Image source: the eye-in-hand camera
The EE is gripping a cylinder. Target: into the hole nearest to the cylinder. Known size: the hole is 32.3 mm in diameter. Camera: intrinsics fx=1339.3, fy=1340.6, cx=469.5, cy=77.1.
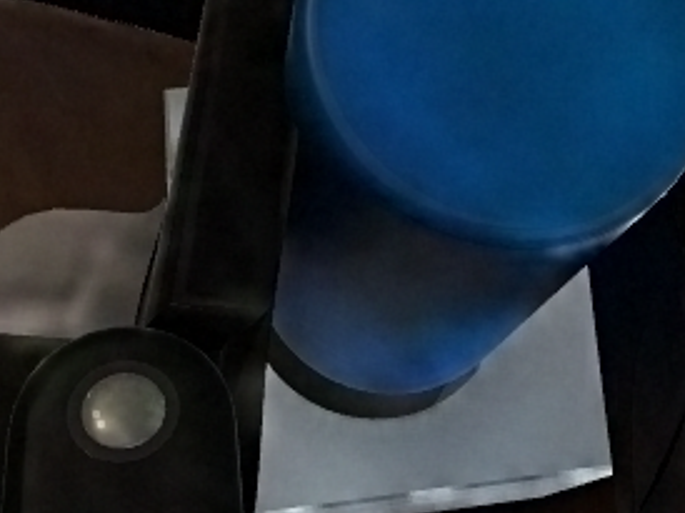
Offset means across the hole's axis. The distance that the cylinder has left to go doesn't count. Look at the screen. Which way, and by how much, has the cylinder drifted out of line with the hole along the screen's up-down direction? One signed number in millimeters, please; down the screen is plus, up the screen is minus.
+2.1 mm
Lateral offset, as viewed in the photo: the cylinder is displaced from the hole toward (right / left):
Left
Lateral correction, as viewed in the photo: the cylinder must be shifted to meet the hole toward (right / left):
Right
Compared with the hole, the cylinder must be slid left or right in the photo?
Right
